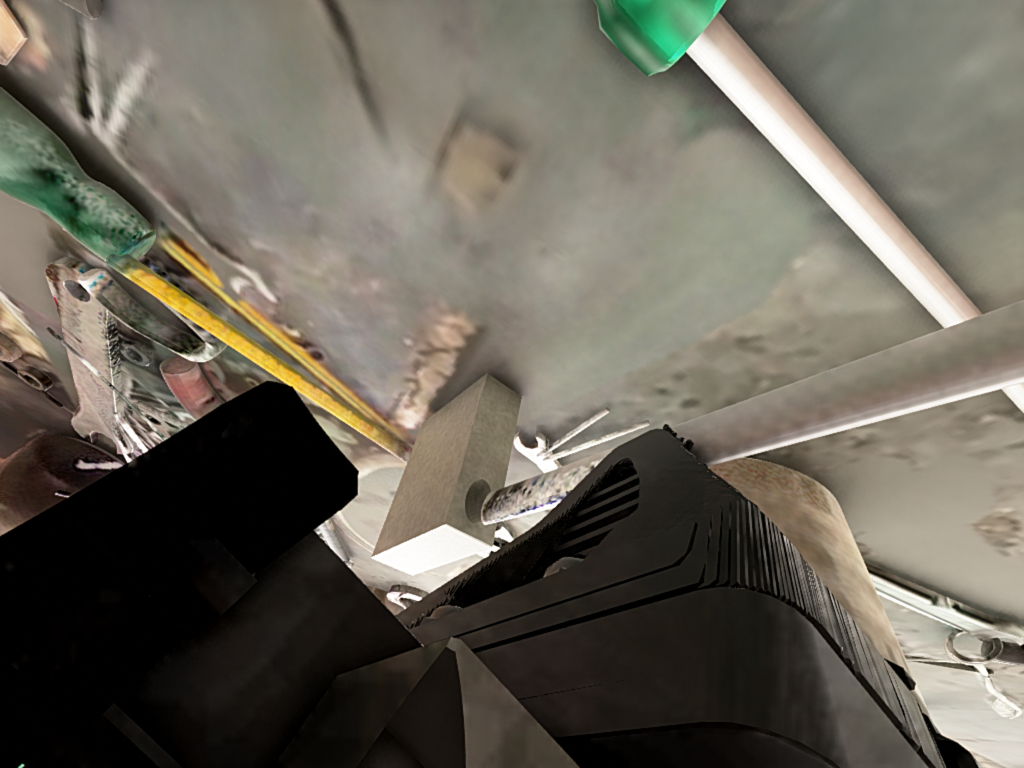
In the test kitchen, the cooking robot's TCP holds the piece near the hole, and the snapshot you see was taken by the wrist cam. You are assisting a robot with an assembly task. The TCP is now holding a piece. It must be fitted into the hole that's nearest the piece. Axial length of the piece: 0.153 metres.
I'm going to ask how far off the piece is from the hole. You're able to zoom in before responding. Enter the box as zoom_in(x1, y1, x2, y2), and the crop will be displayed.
zoom_in(440, 400, 600, 560)
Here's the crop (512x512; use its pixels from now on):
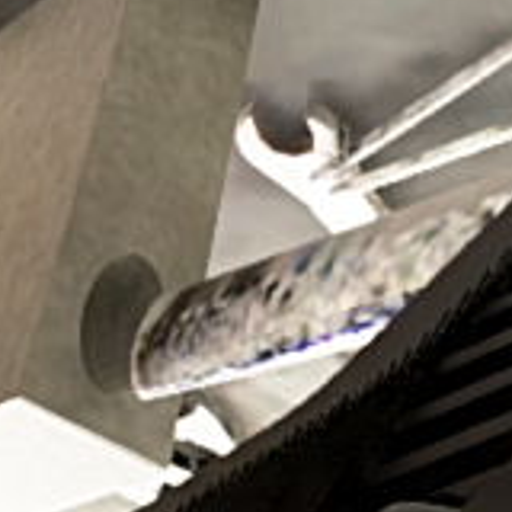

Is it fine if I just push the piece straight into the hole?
Not yet. Swing the piece's back end 3° up in the image and 6° farther from the camera, pivoting on its leading end. Shift the piece 4.0 mm up in the image and 1.9 mm closer to the camera. Then slide it straight in.

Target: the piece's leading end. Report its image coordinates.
x=155, y=346

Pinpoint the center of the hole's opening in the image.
x=123, y=322

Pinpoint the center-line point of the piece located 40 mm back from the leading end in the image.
x=381, y=275

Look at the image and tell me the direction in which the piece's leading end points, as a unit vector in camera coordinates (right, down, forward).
[-0.58, 0.38, 0.72]

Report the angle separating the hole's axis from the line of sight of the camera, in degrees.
39°

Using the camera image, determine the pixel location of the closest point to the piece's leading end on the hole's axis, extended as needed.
x=130, y=319

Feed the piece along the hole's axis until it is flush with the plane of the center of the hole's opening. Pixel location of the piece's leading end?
x=148, y=349
